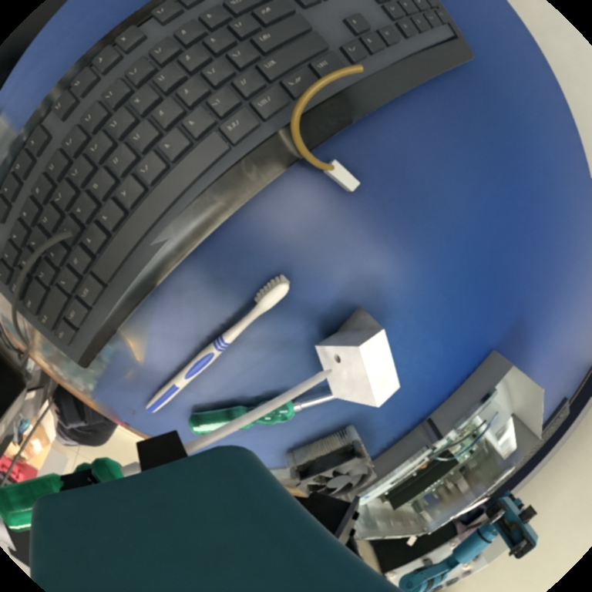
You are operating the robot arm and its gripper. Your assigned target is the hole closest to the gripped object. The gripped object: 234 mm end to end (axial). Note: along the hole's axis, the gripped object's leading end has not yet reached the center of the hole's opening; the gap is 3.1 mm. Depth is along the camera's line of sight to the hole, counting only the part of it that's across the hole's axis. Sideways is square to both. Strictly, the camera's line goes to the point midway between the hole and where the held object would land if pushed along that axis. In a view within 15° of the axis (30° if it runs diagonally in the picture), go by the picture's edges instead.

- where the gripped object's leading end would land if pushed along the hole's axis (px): [334, 368]
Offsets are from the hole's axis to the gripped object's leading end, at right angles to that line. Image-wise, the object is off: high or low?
Low
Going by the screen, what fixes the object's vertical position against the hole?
Bring it higher
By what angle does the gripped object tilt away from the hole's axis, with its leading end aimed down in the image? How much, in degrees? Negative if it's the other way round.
+2
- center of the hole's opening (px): [337, 358]
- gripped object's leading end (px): [331, 370]
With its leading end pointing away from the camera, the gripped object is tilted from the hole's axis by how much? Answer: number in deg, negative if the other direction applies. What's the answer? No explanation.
+7
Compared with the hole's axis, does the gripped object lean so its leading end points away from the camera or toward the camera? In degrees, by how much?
7 deg away
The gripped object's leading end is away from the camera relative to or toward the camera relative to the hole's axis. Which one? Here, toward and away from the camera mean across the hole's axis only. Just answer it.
away
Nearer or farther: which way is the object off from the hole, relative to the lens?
Farther
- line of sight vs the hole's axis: 55 deg
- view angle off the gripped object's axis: 51 deg
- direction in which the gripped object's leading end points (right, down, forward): [0.74, -0.24, 0.63]
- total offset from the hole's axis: 11 mm
